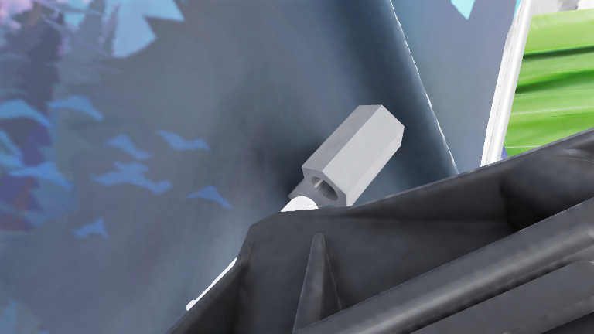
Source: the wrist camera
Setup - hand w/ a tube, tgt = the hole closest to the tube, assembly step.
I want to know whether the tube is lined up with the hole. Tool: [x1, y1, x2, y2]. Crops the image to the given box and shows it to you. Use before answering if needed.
[270, 140, 370, 240]
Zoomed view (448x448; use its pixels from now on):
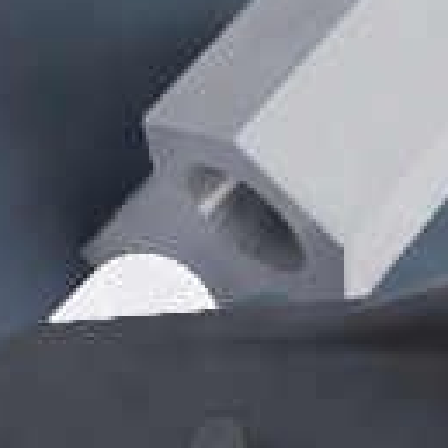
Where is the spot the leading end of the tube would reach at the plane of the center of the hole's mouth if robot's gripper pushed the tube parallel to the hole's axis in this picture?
[246, 215]
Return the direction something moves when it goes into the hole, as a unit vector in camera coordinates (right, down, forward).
[0.65, -0.68, 0.35]
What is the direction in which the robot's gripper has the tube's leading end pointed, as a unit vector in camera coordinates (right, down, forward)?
[0.59, -0.57, 0.58]
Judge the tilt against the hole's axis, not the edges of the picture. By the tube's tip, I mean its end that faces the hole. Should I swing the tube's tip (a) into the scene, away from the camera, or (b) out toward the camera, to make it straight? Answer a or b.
b
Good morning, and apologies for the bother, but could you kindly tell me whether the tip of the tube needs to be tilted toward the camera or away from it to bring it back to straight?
Toward
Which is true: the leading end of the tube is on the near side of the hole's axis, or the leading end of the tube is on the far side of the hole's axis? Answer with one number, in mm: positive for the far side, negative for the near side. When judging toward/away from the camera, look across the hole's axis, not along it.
-1.1
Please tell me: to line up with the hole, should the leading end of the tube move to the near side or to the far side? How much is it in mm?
far side, 1.1 mm
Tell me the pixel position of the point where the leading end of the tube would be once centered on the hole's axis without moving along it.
[182, 289]
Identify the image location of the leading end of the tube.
[184, 285]
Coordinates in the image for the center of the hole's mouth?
[244, 219]
